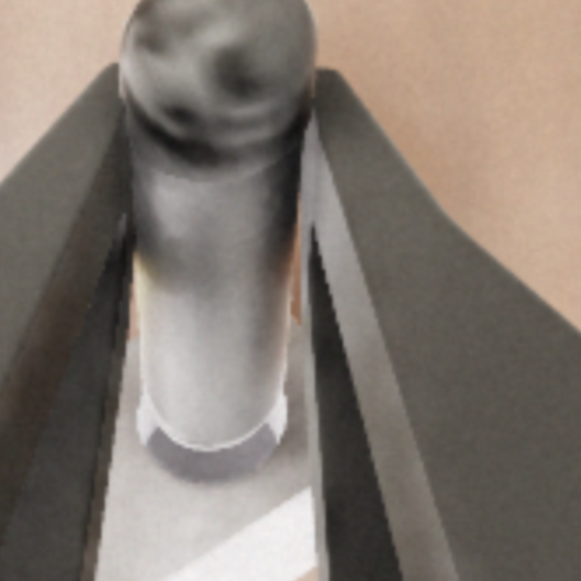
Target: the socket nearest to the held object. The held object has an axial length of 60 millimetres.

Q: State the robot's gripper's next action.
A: It's lined up and straight, so push it straight in.
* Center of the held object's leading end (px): [211, 395]
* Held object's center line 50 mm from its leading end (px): [212, 91]
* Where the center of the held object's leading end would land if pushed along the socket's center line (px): [211, 407]
